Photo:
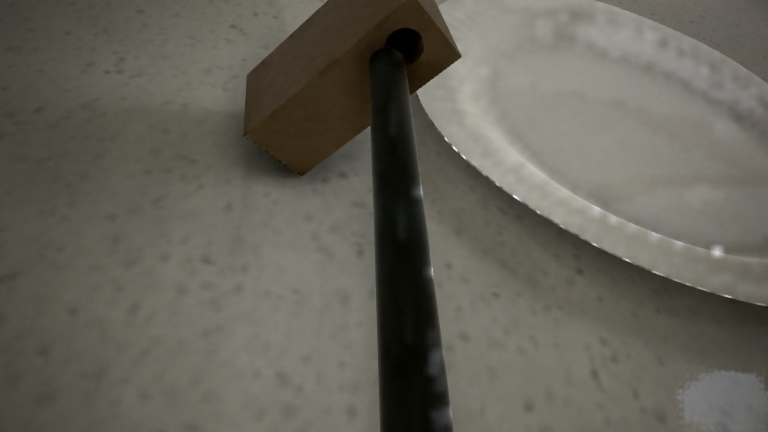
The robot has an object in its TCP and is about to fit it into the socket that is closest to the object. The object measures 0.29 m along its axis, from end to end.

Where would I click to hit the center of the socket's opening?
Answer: [404, 47]
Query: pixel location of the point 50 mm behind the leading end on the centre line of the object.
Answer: [395, 192]
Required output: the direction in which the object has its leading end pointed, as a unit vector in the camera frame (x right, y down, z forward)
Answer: [-0.03, -0.72, 0.69]
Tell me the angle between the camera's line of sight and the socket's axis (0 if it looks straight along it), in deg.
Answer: 32°
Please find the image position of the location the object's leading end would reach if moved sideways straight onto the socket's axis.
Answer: [406, 52]
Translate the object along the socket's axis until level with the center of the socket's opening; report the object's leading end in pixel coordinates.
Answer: [385, 58]
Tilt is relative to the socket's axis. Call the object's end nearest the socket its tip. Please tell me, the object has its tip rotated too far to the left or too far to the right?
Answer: Too far to the right.
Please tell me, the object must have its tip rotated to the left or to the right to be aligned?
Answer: To the left.
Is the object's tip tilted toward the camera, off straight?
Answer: No.
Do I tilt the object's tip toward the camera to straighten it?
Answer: Yes.
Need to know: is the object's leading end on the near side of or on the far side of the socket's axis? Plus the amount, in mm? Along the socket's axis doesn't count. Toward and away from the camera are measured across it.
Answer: far side, 1 mm
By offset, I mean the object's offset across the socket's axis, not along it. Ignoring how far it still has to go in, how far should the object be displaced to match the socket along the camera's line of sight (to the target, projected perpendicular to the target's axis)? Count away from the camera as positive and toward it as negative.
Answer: -1 mm
